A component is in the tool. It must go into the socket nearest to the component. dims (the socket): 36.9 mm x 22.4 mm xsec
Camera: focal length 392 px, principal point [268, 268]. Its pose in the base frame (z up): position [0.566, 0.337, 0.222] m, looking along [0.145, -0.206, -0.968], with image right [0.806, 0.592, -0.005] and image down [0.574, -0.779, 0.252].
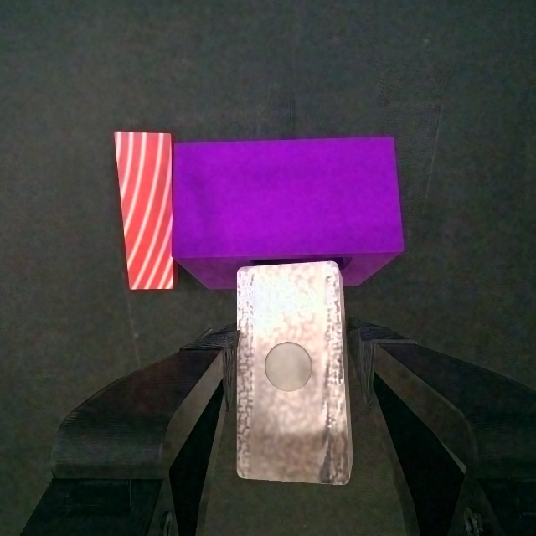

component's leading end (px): [291, 270]
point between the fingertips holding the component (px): [292, 328]
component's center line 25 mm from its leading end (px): [293, 337]
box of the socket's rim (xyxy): [249, 256, 354, 271]
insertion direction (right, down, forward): [-0.02, -0.98, 0.20]
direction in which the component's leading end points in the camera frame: [-0.01, -0.97, 0.22]
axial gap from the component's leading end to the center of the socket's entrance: 0.2 cm
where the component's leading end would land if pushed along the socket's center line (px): [291, 265]

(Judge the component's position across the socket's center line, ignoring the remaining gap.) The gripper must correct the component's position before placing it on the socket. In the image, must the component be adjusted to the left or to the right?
To the right

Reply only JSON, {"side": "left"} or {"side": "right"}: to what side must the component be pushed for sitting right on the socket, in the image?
{"side": "right"}

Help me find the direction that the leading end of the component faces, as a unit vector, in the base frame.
[-0.53, 0.71, -0.46]

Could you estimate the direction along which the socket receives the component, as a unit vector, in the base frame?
[-0.55, 0.71, -0.44]

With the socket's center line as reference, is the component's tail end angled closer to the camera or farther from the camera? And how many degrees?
1° closer

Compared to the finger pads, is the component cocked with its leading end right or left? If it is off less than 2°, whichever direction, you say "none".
none

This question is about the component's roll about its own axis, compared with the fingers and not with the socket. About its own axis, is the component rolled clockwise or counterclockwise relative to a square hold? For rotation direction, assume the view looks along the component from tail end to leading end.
counterclockwise

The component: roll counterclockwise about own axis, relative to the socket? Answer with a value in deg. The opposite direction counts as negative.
13

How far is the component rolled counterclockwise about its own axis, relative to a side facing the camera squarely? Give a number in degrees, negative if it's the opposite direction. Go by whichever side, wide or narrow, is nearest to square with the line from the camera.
11

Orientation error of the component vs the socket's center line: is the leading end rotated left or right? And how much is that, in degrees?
1° right
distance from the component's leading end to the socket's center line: 0.3 cm
